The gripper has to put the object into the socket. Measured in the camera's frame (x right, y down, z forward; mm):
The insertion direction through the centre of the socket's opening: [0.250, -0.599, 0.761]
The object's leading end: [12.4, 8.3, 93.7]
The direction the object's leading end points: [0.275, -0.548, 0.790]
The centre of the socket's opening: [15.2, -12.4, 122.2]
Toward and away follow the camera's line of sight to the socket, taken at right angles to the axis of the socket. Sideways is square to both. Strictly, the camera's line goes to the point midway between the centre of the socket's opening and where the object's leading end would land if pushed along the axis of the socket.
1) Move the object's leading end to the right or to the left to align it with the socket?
left

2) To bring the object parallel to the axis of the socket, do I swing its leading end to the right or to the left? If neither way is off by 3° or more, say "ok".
ok

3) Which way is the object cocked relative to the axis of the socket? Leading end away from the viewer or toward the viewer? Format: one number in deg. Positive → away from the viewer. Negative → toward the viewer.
+3

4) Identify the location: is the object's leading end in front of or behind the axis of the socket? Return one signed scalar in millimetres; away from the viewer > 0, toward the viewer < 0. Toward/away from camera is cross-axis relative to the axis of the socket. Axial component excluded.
-2
